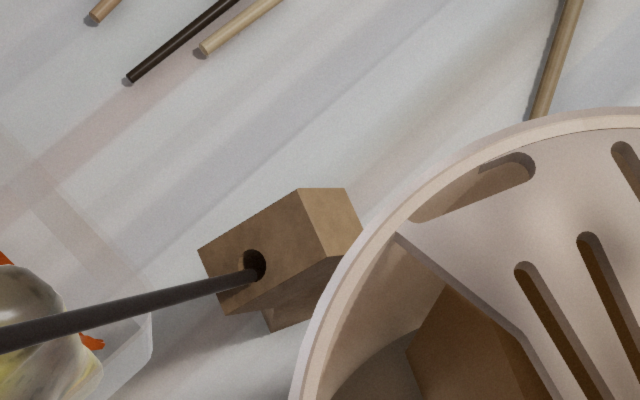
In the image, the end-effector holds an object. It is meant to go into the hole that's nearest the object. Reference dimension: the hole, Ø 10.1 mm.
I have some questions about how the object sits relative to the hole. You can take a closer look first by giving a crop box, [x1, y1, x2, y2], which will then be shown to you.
[200, 220, 300, 320]
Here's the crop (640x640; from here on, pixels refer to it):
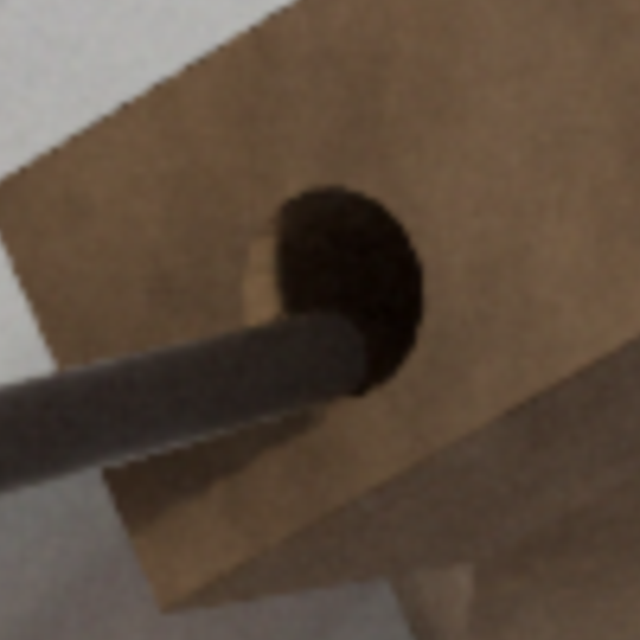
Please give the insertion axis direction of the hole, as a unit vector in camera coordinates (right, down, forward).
[0.49, -0.01, 0.87]
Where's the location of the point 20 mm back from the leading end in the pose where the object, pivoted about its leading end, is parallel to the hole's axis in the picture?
(96, 382)
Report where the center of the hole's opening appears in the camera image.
(333, 293)
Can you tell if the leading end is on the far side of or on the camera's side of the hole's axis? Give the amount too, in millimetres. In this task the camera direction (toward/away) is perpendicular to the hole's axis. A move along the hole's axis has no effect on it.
Camera's side, 0.1 mm
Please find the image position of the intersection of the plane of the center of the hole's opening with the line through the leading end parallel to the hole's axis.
(341, 353)
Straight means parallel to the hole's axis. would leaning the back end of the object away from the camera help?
yes
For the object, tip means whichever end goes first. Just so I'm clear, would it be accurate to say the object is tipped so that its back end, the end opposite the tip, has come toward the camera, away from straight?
Yes
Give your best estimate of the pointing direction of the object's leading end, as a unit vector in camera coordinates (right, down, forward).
[0.42, -0.07, 0.90]
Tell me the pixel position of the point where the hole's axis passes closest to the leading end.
(323, 294)
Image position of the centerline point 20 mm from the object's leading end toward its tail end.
(125, 408)
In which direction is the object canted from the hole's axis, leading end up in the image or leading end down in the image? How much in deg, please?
Up, 3.8 degrees
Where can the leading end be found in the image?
(330, 354)
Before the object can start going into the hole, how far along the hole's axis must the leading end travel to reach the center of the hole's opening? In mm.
0.9 mm
